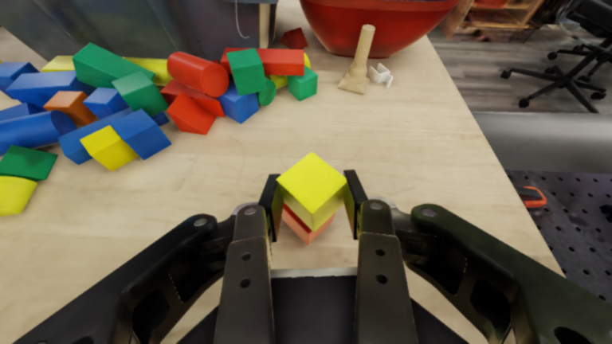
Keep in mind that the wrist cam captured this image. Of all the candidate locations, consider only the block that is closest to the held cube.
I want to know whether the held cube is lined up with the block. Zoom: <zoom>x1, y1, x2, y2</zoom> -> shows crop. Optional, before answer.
<zoom>250, 150, 360, 260</zoom>
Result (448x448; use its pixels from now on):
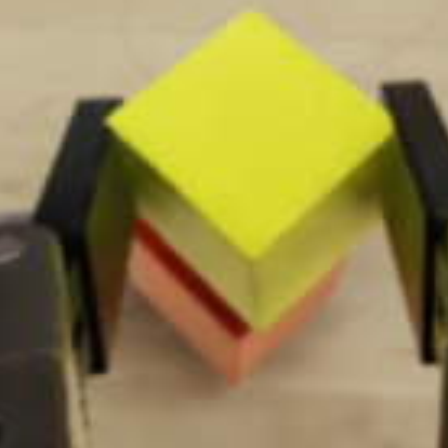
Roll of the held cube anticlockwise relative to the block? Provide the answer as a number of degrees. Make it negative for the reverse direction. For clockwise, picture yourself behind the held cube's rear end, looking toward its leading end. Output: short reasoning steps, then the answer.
Across its leading end, its midline runs from [193, 271] to [319, 160]
Matched to the block, that would run from [194, 272] to [318, 159]
So it's rolled about 1° clockwise
=> -1
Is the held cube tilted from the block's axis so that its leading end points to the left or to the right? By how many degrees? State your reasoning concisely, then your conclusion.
Leading end at [258, 214]
20 mm back along its center line: [253, 153]
If it were straight, that would be at [265, 154]
The difference has a component of 12.0 px to the left
At about 6.87 px/mm, that's 12.0 / 6.87 = 1.7 mm
Its rear end leans asin(1.7 / 20) = 5° that way, so its leading end points to the right
=> 5° right
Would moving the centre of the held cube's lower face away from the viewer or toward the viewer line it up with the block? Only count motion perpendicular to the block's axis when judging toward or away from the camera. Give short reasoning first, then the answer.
Leading end at [258, 214], block at [238, 222]
Gap along the axis ≈ 8.1 mm
Pushed straight on, it lands at [256, 234]
Its miss has a component of 9.8 px toward the viewer
Scale that way ≈ 5.27 px/mm
Offset = 9.8 / 5.27 = 1.9 mm
=> Away
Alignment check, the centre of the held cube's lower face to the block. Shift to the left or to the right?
Left
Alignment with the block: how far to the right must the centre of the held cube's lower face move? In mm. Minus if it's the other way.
-3.2
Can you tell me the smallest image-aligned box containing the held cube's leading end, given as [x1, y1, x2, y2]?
[134, 108, 386, 337]
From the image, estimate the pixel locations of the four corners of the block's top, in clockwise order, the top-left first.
[117, 218], [239, 120], [359, 227], [238, 342]
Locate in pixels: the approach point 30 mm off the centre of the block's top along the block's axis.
[245, 134]
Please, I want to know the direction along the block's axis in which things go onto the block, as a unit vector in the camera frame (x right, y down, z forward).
[-0.02, 0.56, 0.83]
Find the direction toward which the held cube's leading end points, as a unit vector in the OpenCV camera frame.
[0.07, 0.56, 0.83]
